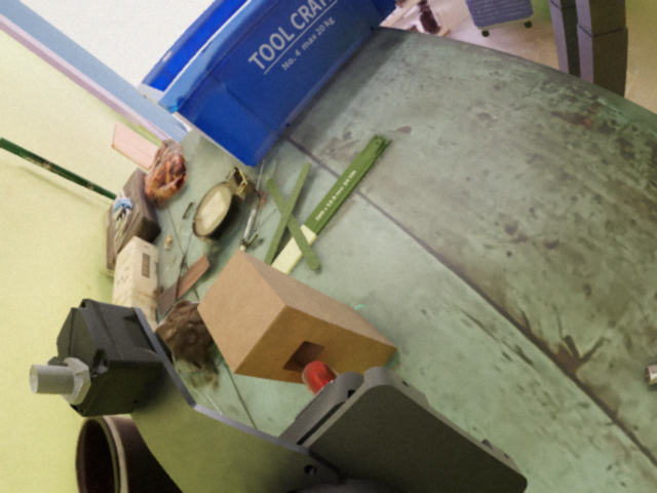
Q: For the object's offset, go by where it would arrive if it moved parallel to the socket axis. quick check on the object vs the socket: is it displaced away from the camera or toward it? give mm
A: away from the camera, 6.5 mm
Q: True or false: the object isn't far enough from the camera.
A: False
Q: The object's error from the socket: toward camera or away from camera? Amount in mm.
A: Away from camera, 6.5 mm.
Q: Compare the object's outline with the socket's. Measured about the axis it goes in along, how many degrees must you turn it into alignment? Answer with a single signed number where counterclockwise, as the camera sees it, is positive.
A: +12 degrees
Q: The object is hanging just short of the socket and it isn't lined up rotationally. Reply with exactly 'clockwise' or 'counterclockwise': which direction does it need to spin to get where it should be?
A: counterclockwise
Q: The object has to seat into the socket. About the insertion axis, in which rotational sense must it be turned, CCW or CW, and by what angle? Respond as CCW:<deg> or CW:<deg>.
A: CCW:12
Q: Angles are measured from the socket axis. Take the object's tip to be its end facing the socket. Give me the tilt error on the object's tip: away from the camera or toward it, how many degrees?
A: Toward the camera, 9°
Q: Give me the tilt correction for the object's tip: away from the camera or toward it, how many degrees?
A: Away from the camera, 9°
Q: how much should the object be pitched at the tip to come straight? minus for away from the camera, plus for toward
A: -9°
